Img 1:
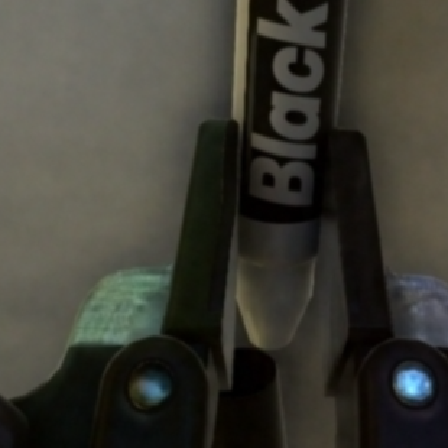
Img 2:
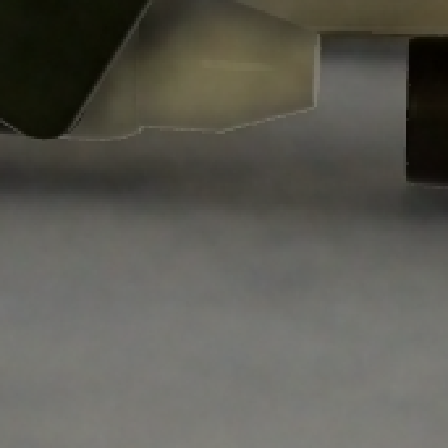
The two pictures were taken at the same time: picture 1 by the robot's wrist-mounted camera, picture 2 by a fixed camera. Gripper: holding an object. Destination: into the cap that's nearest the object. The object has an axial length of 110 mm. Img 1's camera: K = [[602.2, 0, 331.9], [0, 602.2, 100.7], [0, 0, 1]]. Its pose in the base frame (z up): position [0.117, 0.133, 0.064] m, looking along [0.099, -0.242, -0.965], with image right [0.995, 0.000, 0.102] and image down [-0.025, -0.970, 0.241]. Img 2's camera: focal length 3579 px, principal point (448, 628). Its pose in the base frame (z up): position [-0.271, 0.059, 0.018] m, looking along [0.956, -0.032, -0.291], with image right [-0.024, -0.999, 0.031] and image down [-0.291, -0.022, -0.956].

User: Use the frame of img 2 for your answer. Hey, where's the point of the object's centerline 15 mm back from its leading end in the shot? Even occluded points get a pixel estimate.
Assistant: (178, 62)
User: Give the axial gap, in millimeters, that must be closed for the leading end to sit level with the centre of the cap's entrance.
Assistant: 10 mm
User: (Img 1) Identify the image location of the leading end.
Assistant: (270, 336)
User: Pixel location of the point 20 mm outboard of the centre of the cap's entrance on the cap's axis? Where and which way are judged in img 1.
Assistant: (234, 280)
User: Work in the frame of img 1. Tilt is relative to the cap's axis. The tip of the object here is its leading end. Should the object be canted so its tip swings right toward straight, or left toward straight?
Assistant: Right
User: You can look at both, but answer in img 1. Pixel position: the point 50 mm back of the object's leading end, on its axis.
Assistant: (287, 80)
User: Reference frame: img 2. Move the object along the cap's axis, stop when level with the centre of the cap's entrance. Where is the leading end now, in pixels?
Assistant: (407, 72)
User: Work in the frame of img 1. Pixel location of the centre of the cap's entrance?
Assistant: (238, 371)
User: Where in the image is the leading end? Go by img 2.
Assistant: (316, 70)
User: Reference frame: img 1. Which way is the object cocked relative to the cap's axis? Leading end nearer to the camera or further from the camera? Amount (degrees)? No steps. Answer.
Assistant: Further, 1.7°
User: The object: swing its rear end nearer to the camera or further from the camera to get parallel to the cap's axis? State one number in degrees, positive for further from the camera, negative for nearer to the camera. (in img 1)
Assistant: 1.7
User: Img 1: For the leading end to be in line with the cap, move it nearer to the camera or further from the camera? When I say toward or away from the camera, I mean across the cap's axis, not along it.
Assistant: Further
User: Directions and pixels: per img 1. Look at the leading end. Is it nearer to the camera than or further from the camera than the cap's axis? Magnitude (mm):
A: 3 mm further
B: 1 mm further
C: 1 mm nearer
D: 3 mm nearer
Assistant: D
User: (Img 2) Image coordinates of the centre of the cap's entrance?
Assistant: (407, 110)
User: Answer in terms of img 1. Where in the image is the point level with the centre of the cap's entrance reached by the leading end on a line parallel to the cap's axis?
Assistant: (271, 380)
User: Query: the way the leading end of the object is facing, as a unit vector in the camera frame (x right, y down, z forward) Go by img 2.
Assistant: [1.00, 0.07, -0.04]
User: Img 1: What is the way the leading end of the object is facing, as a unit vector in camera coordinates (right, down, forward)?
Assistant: [-0.08, 0.96, 0.26]
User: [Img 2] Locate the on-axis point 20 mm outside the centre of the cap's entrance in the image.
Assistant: (219, 106)
